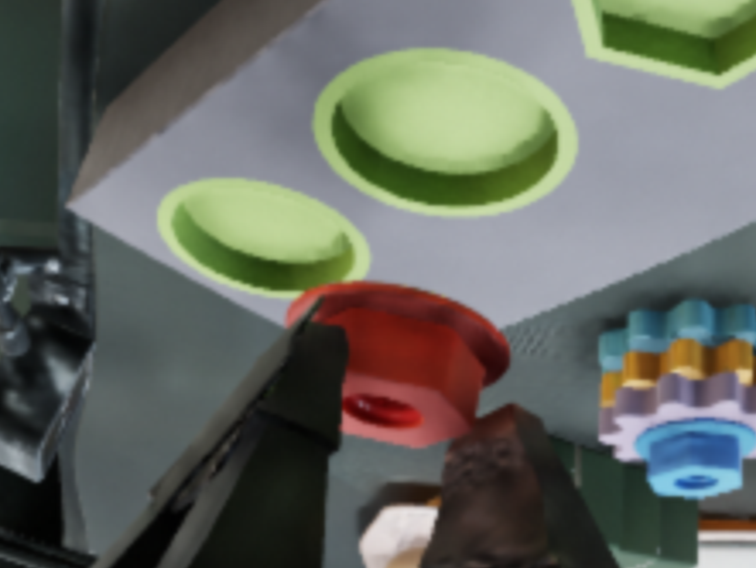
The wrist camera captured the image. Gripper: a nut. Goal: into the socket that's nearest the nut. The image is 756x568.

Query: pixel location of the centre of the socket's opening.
(444, 141)
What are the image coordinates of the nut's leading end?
(398, 336)
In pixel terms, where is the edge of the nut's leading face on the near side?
(405, 282)
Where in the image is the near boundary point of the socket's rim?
(455, 64)
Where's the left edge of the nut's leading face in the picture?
(287, 313)
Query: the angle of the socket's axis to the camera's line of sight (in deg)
52 degrees
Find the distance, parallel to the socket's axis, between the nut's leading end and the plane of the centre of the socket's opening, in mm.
34.1 mm
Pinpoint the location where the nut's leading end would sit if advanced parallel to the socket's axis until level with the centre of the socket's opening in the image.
(424, 161)
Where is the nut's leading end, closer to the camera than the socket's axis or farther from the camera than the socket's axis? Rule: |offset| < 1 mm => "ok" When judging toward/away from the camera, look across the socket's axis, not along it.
Farther
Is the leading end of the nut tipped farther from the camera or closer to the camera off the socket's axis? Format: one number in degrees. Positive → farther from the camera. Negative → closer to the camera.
-1
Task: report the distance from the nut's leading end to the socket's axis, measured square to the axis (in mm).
6.9 mm
